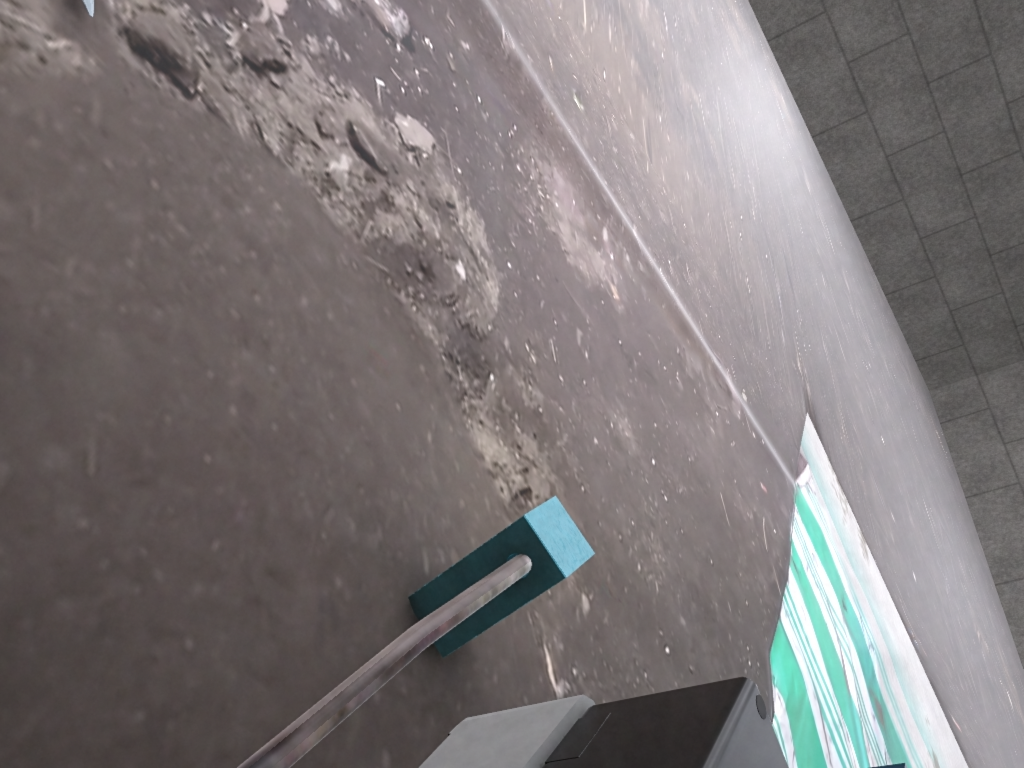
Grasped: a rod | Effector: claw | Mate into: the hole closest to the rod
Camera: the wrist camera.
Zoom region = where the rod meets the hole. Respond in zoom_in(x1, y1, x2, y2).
zoom_in(480, 500, 580, 600)
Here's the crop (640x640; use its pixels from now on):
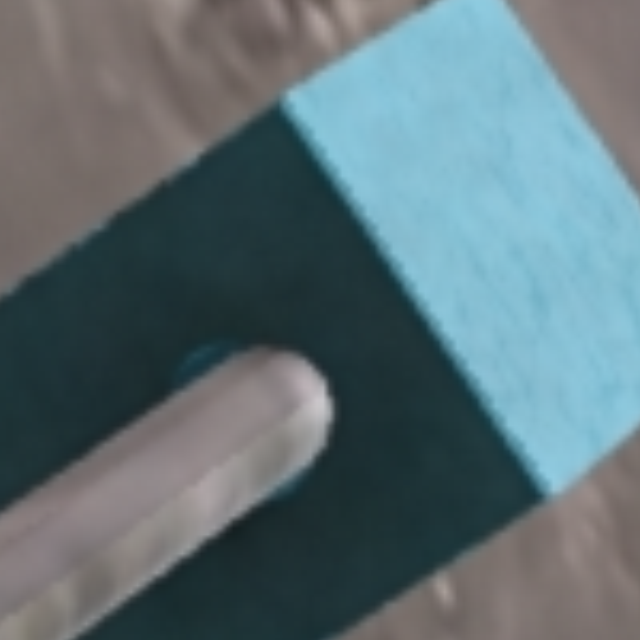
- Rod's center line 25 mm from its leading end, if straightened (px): (104, 530)
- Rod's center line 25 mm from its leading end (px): (104, 535)
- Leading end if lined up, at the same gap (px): (194, 456)
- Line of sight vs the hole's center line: 30°
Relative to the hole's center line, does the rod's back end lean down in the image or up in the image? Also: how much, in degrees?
Down, 1°
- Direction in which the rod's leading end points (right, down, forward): [0.41, -0.13, 0.90]
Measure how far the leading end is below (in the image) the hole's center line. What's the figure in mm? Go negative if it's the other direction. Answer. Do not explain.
-4.4
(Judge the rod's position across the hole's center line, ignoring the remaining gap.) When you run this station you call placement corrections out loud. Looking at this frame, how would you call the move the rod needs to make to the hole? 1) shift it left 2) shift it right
1
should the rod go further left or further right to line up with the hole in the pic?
further left
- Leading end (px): (286, 397)
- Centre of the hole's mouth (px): (242, 421)
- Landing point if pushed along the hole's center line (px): (333, 364)
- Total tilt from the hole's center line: 1°
